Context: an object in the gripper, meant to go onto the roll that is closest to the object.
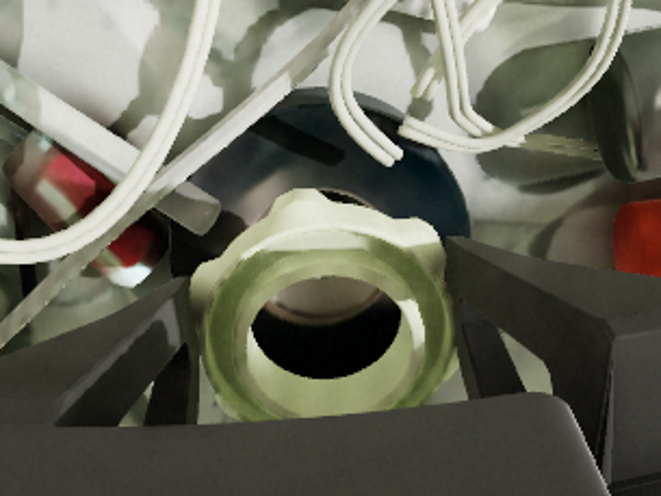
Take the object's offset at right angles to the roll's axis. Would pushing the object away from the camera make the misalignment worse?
No

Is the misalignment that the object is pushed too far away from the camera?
No

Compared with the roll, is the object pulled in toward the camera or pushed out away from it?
Pulled in
